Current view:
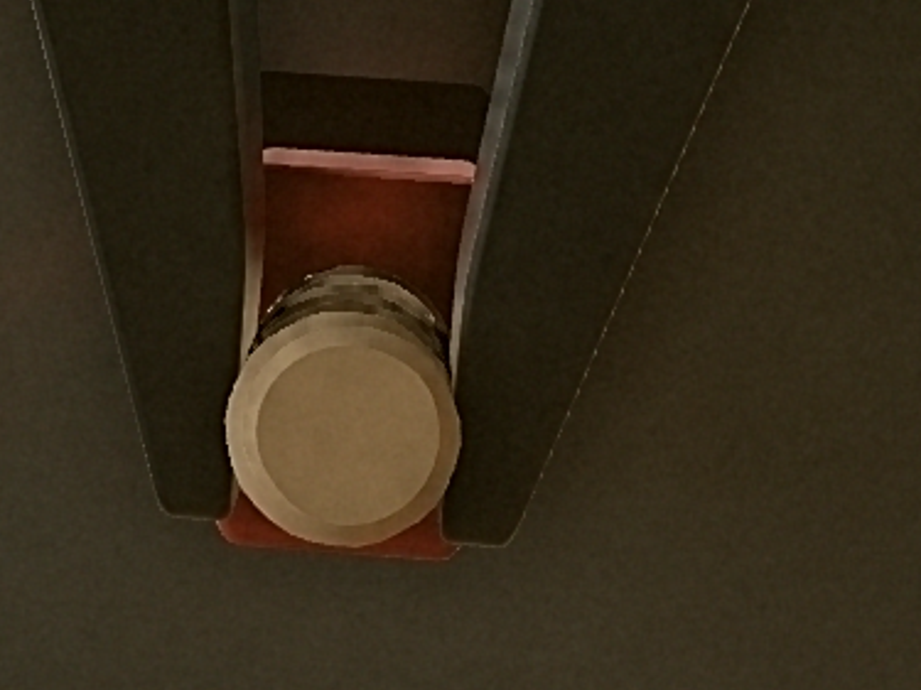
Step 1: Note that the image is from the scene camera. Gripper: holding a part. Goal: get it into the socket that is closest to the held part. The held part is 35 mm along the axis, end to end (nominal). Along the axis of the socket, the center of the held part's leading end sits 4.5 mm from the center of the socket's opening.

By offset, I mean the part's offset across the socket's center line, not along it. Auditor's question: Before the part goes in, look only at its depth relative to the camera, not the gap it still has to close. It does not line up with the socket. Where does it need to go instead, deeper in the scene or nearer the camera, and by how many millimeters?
Nearer the camera, 2.5 mm

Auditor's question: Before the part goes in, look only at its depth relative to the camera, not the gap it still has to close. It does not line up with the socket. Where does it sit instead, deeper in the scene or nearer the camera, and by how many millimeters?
Deeper in the scene, 2.5 mm

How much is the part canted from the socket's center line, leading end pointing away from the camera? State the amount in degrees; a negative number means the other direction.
+10

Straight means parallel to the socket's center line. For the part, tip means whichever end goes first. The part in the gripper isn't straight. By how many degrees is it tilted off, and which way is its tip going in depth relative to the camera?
10°, tip away from the camera

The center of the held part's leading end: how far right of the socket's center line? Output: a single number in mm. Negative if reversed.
+0.8

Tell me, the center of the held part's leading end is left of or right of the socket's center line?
Right
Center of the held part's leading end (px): [356, 334]
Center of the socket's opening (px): [351, 276]
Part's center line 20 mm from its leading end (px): [348, 388]
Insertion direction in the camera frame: [0.08, -0.35, 0.93]
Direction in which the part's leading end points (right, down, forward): [0.07, -0.18, 0.98]
